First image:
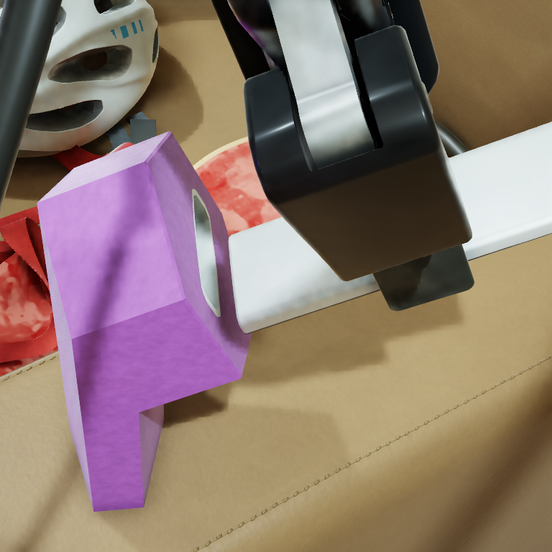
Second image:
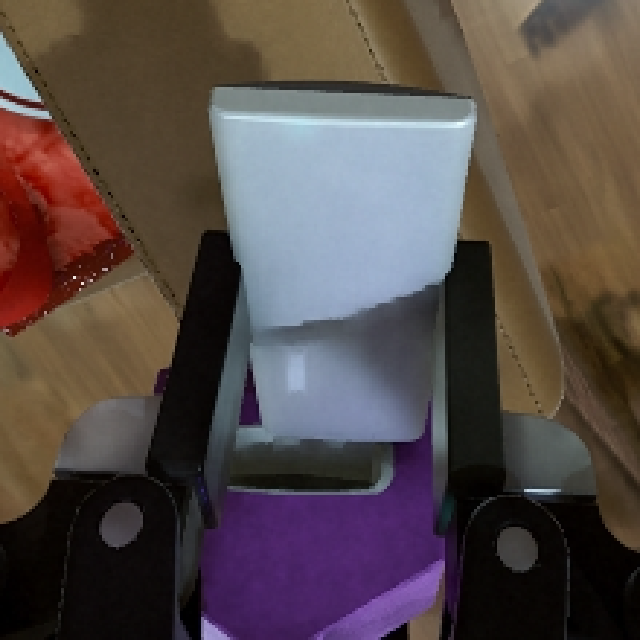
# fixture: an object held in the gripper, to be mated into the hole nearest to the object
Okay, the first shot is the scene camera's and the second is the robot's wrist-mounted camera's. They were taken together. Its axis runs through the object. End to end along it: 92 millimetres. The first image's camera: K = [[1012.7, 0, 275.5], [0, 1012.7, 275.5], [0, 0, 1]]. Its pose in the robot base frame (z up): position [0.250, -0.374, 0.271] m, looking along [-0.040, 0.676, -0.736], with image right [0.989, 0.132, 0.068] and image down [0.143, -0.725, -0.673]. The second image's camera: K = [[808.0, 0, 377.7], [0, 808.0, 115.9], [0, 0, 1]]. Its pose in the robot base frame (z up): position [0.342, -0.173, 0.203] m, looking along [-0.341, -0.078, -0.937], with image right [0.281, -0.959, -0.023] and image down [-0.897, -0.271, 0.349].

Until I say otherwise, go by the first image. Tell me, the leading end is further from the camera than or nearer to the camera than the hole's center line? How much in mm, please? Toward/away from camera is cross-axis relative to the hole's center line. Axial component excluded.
3.7 mm nearer
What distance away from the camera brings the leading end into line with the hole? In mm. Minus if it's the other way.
3.7
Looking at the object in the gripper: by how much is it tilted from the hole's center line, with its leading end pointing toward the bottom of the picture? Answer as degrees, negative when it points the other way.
-0.4
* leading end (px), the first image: (235, 284)
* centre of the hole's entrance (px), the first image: (206, 250)
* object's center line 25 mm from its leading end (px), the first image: (324, 253)
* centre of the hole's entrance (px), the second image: (290, 458)
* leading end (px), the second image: (343, 424)
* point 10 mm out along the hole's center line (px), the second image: (287, 437)
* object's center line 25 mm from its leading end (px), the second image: (343, 364)
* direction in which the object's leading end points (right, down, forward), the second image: [-0.03, 0.70, 0.71]
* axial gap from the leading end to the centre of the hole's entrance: 5.5 mm
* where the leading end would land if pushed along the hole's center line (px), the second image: (343, 435)
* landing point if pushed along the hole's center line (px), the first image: (216, 290)
